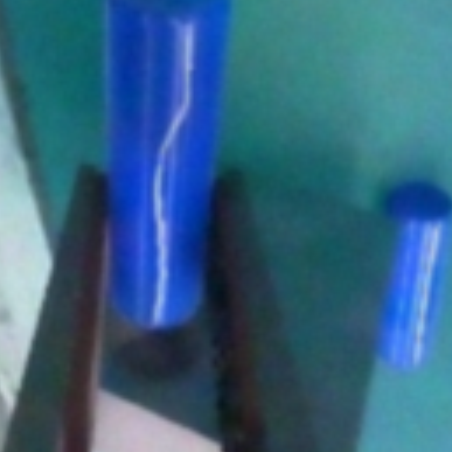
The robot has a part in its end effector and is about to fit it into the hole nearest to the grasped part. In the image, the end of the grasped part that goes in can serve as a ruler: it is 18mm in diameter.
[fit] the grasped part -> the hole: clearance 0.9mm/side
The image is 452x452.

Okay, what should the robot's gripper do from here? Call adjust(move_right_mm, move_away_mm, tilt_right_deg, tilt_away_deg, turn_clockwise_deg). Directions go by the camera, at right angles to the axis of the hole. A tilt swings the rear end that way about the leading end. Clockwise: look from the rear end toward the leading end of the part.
adjust(1.0, -2.8, 3, 1, 0)
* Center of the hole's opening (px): (154, 338)
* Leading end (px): (155, 294)
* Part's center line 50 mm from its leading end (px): (163, 85)
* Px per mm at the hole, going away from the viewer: 4.0
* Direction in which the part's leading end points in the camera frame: [-0.01, 0.80, 0.60]
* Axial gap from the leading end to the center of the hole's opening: 10.2 mm
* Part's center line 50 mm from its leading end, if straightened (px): (181, 84)
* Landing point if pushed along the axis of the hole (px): (151, 326)
